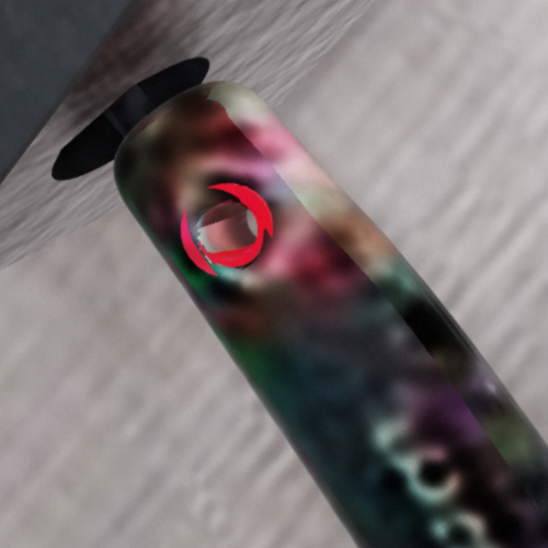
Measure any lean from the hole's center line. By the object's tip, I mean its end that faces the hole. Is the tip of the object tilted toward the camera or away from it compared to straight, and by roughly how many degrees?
Toward the camera, 3°
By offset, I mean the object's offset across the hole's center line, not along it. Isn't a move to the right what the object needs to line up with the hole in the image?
No
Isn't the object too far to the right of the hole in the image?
Yes
